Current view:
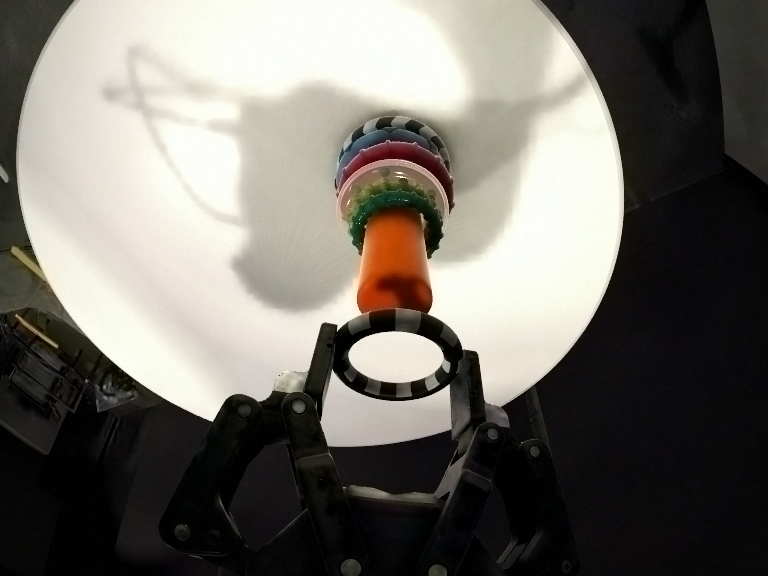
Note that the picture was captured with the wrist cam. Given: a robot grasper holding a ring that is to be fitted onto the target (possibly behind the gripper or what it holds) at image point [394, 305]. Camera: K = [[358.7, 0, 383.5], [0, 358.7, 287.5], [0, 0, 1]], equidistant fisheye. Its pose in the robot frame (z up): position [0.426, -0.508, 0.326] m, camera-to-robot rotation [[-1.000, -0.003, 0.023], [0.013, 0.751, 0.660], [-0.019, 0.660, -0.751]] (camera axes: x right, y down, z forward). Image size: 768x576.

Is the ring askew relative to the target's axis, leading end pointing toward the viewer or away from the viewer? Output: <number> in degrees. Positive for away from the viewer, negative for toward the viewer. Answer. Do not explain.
+1
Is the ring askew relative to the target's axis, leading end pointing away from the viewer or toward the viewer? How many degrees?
1° away
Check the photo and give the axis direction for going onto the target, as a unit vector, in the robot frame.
[0.00, 0.00, -1.00]
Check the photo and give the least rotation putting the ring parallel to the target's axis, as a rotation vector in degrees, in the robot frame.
[-1, -1, 0]
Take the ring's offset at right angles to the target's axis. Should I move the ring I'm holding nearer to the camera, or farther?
I should move it farther.
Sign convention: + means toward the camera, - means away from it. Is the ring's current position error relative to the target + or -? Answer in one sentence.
The error is +.
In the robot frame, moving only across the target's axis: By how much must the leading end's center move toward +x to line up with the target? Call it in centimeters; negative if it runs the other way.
+0.06
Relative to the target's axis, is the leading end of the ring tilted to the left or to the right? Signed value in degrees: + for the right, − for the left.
+1
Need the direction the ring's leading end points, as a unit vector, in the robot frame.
[-0.02, 0.02, -1.00]
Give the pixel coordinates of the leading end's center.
[396, 352]
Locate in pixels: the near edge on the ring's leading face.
[396, 305]
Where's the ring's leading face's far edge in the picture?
[396, 387]
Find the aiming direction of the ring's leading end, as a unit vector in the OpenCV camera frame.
[0.04, -0.64, 0.76]
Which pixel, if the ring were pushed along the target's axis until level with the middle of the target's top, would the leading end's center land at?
[395, 302]
